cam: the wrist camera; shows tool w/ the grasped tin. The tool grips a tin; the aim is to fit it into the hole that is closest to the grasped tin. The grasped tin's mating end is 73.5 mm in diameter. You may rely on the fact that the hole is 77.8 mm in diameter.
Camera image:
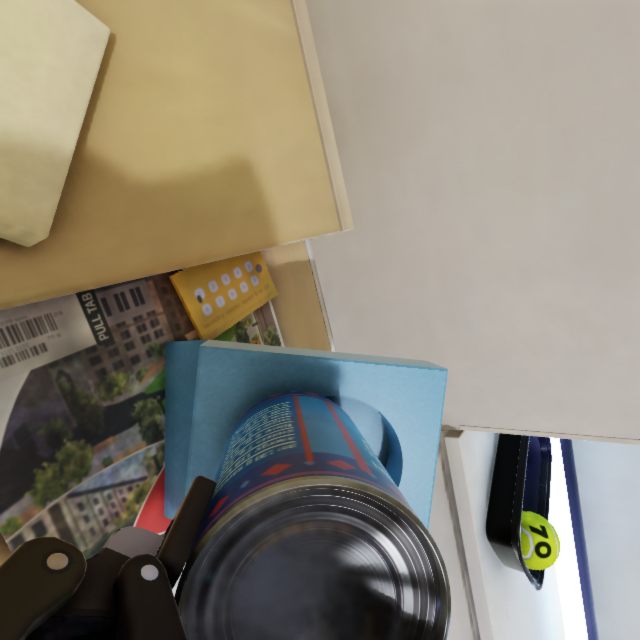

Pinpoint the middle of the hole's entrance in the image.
[333, 467]

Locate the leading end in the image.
[294, 459]

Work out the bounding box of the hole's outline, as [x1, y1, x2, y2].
[260, 396, 402, 537]

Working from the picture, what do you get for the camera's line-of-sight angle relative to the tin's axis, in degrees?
21 degrees

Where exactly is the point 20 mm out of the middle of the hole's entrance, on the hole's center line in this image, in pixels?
[339, 483]

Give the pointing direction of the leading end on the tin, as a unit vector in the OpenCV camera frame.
[-0.11, -0.04, 0.99]

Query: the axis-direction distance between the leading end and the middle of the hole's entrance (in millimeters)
0.9 mm

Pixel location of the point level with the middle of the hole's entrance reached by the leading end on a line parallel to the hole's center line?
[294, 458]

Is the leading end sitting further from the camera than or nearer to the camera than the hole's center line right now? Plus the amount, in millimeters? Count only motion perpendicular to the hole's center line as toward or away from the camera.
Nearer, 10.9 mm

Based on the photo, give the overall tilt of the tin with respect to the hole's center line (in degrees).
1 degree
